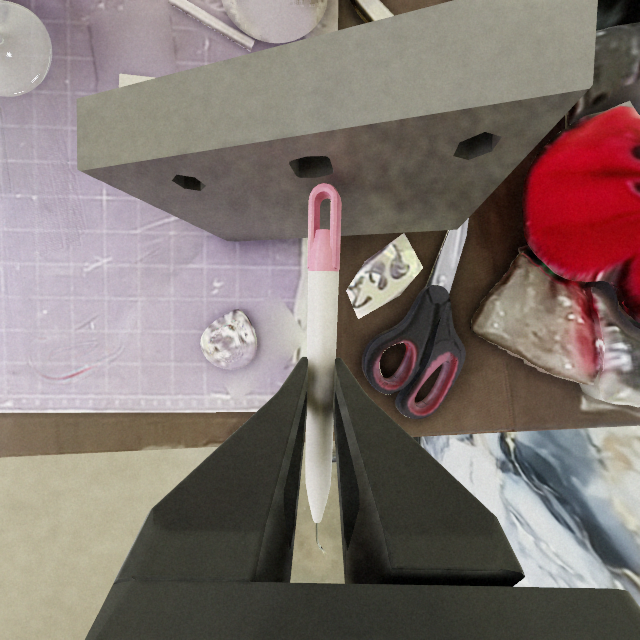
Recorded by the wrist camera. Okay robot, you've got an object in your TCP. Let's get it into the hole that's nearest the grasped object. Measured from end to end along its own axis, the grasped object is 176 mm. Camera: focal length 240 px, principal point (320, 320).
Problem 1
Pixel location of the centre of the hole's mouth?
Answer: (311, 167)

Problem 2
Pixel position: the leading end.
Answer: (325, 185)

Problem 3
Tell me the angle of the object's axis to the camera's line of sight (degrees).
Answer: 70.8°

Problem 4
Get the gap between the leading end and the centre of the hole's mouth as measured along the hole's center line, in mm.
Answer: 3.2 mm

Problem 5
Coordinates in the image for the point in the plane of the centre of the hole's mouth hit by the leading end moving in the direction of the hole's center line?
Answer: (325, 177)

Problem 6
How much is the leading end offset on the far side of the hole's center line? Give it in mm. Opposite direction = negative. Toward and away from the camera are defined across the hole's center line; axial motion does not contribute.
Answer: 6.1

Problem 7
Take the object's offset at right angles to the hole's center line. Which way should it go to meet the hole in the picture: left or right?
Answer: Left

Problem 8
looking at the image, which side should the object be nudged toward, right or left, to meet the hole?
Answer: left

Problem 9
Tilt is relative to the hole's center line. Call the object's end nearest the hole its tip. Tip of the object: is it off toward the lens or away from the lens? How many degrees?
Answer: Toward the lens, 8.1°

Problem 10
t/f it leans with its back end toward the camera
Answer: false

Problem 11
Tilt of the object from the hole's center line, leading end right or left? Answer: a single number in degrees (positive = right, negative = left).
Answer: -0.1

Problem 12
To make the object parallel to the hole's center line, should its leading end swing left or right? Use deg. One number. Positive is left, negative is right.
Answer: -0.1
